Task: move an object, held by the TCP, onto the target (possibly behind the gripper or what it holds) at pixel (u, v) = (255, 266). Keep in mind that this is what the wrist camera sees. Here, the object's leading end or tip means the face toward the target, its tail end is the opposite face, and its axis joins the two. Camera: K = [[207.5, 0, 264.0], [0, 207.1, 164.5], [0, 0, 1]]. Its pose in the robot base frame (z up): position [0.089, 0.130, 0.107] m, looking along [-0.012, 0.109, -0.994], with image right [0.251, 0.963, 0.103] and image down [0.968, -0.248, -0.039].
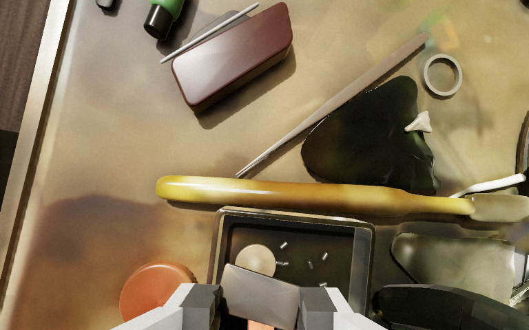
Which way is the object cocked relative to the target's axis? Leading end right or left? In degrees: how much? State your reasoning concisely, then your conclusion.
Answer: Leading end at (259,295)
10 mm back along its center line: (258,304)
If it were straight, that would be at (261,312)
The difference has a component of 1.8 px left
At about 3.01 px/mm, that's 1.8 / 3.01 = 0.6 mm
Its tail end leans asin(0.6 / 10) = 3° that way, so its leading end points right
So: 3° right

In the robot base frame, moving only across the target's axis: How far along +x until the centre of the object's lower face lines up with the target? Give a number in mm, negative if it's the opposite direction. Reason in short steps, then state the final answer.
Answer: Move right ≈ 0.2 mm, along [0.12, 0.99, 0.00]
Move farther from the camera ≈ -2.0 mm, along [0.99, -0.12, 0.00]
x: 0.2 × 0.12 + -2.0 × 0.99 = -2.0 mm
So: -2.0

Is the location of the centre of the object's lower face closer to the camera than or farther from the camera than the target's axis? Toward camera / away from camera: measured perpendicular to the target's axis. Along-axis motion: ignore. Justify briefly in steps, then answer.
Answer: Leading end at (259,295), target at (255,266)
Gap along the axis ≈ 20.6 mm
Pushed straight on, it lands at (255,270)
Its miss has a component of 4.1 px farther from the camera
Scale that way ≈ 2.1 px/mm
Offset = 4.1 / 2.1 = 2.0 mm
So: Farther

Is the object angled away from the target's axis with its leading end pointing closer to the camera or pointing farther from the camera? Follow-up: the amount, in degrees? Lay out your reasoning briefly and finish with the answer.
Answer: Leading end at (259,295)
10 mm back along its center line: (258,304)
If it were straight, that would be at (261,312)
The difference has a component of 7.7 px closer to the camera
At about 3.02 px/mm, that's 7.7 / 3.02 = 2.5 mm
Its tail end leans asin(2.5 / 10) = 14° that way, so its leading end points farther from the camera
So: 14° farther

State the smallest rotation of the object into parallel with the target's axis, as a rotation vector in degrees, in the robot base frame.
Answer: [-2, 15, 0]

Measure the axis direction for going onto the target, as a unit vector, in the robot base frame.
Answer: [0.00, 0.00, -1.00]

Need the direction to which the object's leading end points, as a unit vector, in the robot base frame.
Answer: [0.26, 0.03, -0.97]
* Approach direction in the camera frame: [-0.10, 0.04, 0.99]
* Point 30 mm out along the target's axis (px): (261,305)
